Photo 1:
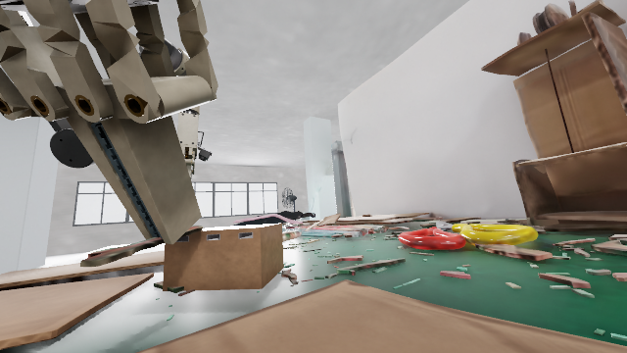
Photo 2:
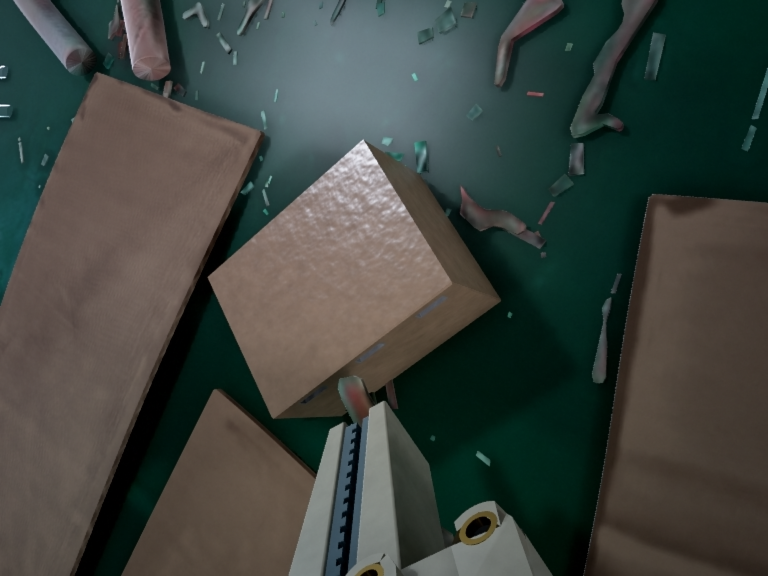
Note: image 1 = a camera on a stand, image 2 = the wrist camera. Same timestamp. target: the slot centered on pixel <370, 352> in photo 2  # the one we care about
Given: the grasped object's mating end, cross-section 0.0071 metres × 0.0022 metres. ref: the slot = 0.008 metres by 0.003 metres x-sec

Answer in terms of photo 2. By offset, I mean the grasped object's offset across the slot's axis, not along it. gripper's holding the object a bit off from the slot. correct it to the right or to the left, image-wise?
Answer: to the right

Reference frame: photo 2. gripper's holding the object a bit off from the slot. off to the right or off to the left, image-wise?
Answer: to the left

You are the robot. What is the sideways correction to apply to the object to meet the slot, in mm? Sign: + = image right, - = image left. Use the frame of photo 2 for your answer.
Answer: +8.4 mm

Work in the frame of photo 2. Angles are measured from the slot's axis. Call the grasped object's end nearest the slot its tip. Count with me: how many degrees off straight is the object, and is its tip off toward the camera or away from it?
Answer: 8 degrees, toward the camera.

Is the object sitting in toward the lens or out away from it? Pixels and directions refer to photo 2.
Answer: in

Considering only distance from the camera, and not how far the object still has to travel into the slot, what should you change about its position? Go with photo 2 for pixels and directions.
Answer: Move it farther from the camera
